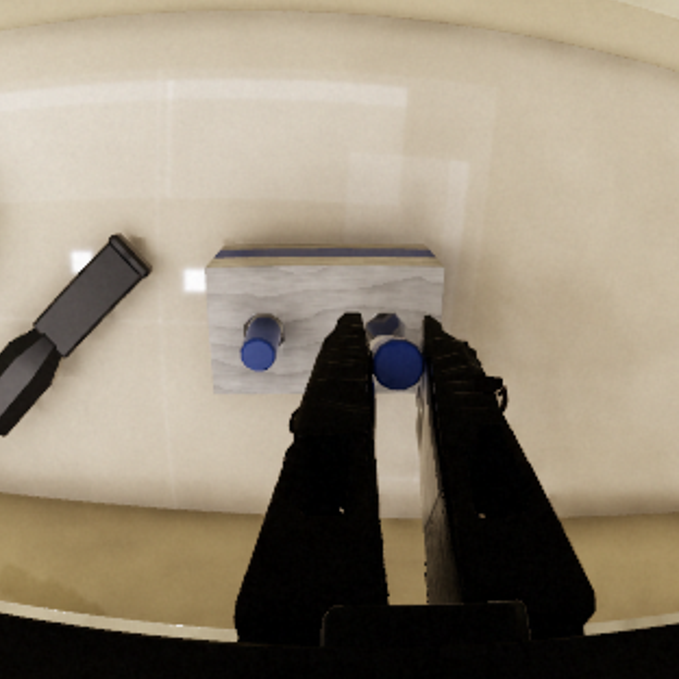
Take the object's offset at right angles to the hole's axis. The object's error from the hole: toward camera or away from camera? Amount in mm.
Toward camera, 1 mm.
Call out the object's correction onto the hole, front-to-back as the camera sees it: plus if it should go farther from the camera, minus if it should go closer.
+1 mm
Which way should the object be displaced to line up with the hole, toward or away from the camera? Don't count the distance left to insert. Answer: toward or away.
away
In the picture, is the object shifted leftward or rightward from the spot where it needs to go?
It's shifted leftward.
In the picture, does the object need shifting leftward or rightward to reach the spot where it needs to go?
It needs shifting rightward.
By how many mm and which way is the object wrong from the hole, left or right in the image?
2 mm left
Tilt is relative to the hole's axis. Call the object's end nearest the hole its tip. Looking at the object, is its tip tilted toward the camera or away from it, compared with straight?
away
